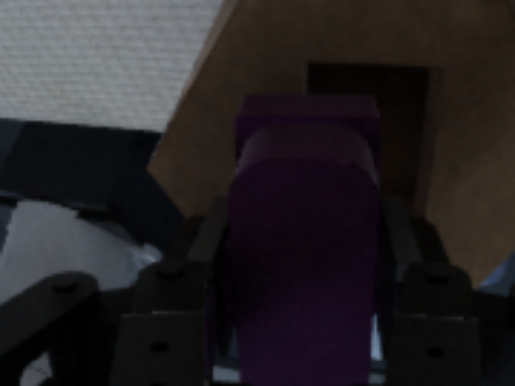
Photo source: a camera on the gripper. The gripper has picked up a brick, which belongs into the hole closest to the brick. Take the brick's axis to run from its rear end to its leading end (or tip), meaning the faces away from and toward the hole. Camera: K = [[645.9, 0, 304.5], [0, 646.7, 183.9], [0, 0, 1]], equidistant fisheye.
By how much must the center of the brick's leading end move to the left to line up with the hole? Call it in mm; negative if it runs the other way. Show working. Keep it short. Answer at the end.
Leading end at x=308, y=214, hole at x=366, y=177
Gap along the axis ≈ 17.3 mm
Pushed straight in, it lands at x=311, y=176
Its miss has a component of 55.0 px to the left
Scale that way ≈ 3.66 px/mm
Offset = 55.0 / 3.66 = 15.0 mm
Final answer: -15.0
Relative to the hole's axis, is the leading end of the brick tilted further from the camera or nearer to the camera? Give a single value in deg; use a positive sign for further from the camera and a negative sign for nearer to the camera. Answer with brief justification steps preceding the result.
If it were straight, the brick would be seen about 37° from end-on
It's seen about 26° from end-on
Its rear end leans 37 - 26 = 11° nearer to the camera, so its leading end points further from the camera
Final answer: +11
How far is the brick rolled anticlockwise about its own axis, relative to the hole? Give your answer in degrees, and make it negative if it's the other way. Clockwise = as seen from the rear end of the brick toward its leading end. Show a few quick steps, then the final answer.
Across its leading end, its midline runs from x=247, y=214 to x=370, y=215
Matched to the hole, that would run from x=247, y=213 to x=370, y=216
So it's rolled about 1° anticlockwise
Final answer: +1
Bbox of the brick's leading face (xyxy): [243, 93, 374, 318]
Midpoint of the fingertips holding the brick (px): x=308, y=244
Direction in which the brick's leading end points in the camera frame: [0.03, -0.39, 0.92]
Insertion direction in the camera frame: [0.05, -0.57, 0.82]
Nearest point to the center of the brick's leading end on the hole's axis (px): x=368, y=216
